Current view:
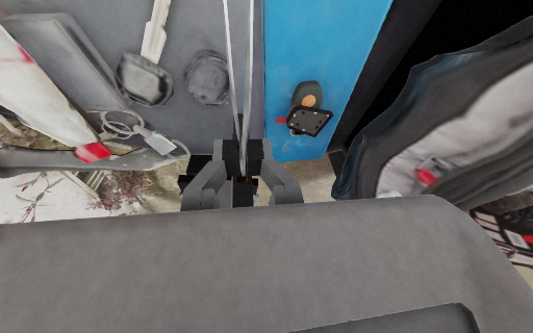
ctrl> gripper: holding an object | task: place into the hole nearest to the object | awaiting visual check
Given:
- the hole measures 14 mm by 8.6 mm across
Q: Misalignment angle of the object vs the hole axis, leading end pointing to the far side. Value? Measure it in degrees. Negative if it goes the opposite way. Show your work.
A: Leading end at x=242, y=173
50 mm back along its center line: x=241, y=127
If it were straight, that would be at x=250, y=123
The difference has a component of 4.8 px to the near side
At about 1.17 px/mm, that's 4.8 / 1.17 = 4.1 mm
Its rear end leans asin(4.1 / 50) = 5° that way, so its leading end points to the far side
Final answer: 5
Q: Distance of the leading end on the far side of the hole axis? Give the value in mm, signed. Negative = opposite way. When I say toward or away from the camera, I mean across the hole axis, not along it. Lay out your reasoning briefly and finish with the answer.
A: Leading end at x=242, y=173, hole at x=242, y=174
Gap along the axis ≈ 1.7 mm
Pushed straight in, it lands at x=242, y=174
Its miss has a component of 0.2 px to the near side
Scale that way ≈ 1.03 px/mm
Offset = 0.2 / 1.03 = 0.2 mm
Final answer: -0.2
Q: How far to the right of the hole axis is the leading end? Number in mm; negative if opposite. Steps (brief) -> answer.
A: Leading end at x=242, y=173, hole at x=242, y=174
Gap along the axis ≈ 1.7 mm
Pushed straight in, it lands at x=242, y=174
Its miss has a component of 0.2 px right
Scale that way ≈ 1.25 px/mm
Offset = 0.2 / 1.25 = 0.2 mm
Final answer: 0.2
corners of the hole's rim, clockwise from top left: x=237, y=167, x=247, y=167, x=248, y=182, x=237, y=182
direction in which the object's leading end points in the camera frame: [-0.10, 0.54, 0.84]
